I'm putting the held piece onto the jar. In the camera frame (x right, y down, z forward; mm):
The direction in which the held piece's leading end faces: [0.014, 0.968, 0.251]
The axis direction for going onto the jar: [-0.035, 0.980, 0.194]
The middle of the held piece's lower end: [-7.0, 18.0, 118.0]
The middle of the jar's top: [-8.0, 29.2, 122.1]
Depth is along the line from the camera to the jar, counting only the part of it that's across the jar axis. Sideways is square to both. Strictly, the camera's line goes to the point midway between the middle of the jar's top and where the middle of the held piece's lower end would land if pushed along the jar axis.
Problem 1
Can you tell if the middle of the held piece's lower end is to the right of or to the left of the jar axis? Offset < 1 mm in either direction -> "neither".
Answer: neither
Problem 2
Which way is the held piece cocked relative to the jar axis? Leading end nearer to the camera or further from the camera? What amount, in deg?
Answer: 3 deg further
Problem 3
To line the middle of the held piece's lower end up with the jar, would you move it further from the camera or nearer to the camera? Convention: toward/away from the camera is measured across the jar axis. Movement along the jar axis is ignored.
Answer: Further
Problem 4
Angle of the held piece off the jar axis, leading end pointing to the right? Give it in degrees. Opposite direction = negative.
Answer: 3
